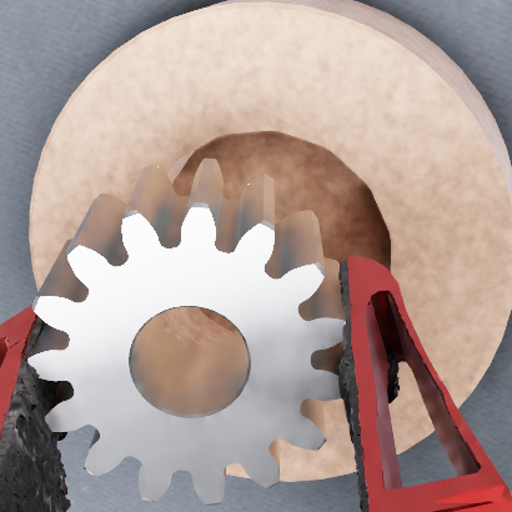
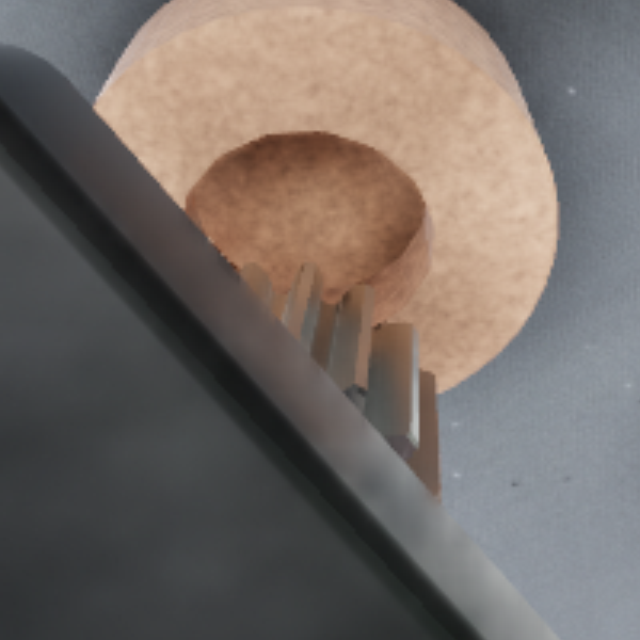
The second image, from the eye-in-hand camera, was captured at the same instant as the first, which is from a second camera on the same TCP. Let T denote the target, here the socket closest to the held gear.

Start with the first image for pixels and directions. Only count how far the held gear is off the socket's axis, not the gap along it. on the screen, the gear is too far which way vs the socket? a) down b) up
b

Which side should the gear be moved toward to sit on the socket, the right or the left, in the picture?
right

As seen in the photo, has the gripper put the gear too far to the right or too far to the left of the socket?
It has put it too far to the left.

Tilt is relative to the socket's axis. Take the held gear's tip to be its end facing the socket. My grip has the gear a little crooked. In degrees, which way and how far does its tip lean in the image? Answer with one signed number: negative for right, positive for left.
11°

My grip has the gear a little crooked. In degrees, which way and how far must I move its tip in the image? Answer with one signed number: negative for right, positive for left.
-11°

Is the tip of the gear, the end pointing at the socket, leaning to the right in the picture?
No
